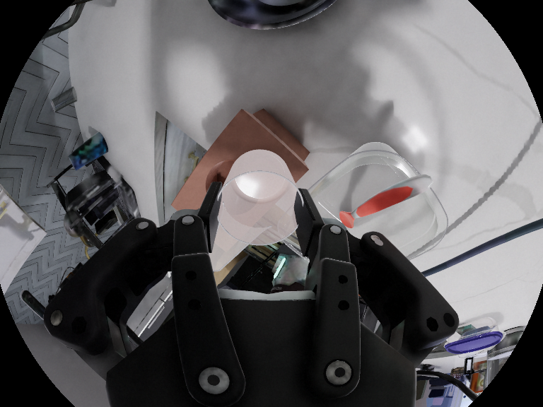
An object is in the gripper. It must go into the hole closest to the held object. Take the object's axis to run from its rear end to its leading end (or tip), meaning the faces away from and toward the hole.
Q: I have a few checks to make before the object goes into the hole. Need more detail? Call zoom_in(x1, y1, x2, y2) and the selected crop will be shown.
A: zoom_in(140, 70, 350, 280)
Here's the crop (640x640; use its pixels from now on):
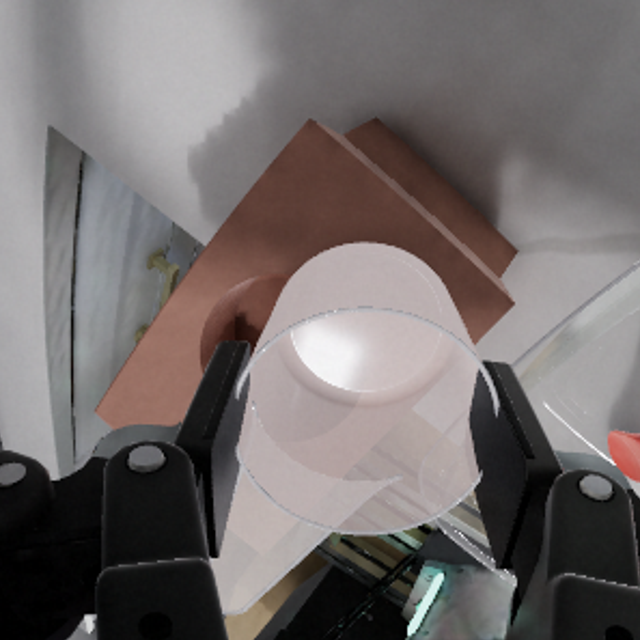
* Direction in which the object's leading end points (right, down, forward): [-0.05, -0.52, 0.85]
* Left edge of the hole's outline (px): (200, 360)
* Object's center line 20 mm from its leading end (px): (365, 363)
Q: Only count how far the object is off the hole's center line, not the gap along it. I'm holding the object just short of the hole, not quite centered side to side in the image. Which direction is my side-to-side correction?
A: Leftward.
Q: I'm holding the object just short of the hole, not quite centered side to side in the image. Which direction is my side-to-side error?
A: Rightward.
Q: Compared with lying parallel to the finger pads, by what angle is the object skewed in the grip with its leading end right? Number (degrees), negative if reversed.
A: 1
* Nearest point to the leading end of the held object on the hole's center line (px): (273, 368)
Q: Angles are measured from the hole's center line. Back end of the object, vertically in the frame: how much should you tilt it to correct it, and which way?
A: 11°, up
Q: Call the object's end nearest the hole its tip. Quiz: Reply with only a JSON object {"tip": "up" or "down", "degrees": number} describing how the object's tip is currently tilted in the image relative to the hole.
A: {"tip": "up", "degrees": 11}
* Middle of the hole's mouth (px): (280, 361)
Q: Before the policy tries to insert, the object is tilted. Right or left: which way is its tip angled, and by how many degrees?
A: Left, 7 degrees
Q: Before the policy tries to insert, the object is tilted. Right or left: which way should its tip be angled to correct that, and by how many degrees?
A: Right, 7 degrees
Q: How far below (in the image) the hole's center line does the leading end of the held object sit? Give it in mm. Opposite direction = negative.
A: -11
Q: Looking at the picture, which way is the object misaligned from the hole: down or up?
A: Up
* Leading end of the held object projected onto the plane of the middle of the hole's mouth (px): (368, 320)
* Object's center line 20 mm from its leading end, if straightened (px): (352, 346)
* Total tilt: 13 degrees
